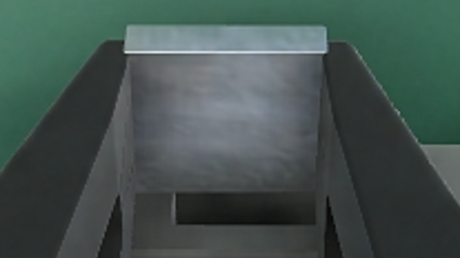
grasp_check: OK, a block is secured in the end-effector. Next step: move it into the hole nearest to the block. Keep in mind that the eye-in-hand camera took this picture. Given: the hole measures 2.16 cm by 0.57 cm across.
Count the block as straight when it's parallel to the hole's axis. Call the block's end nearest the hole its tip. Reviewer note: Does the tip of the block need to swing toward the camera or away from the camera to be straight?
The tip needs to swing 2° toward the camera.

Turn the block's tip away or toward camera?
toward

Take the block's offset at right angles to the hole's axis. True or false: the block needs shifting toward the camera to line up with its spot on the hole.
True

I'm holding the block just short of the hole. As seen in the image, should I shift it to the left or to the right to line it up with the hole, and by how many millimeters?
To the right, 5 mm
